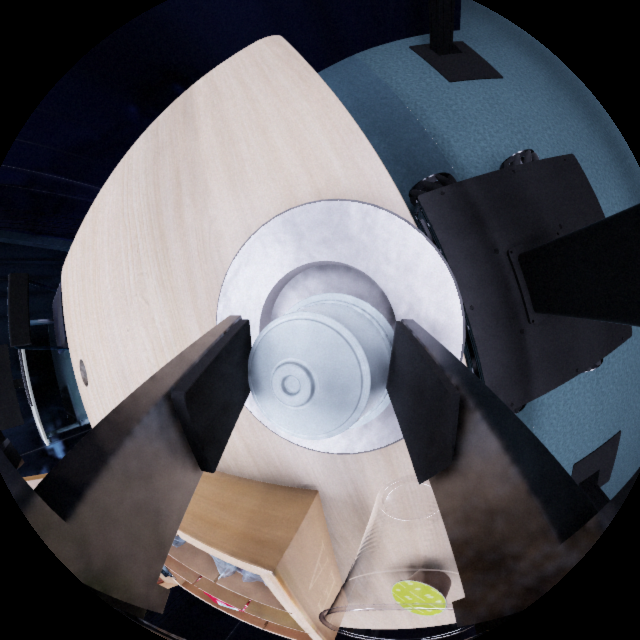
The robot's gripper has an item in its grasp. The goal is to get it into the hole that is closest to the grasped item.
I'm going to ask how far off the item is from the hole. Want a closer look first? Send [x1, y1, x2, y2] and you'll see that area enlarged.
[130, 180, 480, 530]
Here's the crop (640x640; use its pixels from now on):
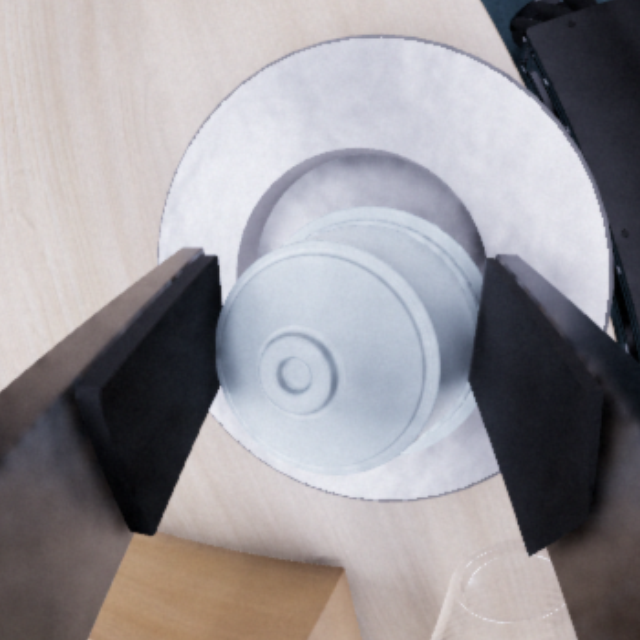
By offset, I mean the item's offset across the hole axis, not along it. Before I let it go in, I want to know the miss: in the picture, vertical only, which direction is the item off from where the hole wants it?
Down
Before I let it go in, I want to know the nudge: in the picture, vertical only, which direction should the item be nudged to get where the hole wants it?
Up
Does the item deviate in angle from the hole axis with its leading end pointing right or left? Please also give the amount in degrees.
right, 1°
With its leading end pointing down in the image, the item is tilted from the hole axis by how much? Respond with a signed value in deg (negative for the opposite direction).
5
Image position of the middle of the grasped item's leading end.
(367, 335)
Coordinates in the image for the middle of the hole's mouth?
(351, 283)
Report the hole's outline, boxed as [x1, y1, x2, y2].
[236, 148, 489, 408]
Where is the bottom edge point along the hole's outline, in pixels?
(351, 407)
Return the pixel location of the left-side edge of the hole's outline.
(236, 277)
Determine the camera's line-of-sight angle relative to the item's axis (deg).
19°
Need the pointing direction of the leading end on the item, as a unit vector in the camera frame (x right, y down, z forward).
[0.32, 0.01, 0.95]
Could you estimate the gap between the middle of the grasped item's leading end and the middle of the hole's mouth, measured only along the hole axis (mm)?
4.8 mm
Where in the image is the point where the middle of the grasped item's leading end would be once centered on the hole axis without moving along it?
(344, 286)
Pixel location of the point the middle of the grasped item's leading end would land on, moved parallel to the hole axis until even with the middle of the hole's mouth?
(372, 330)
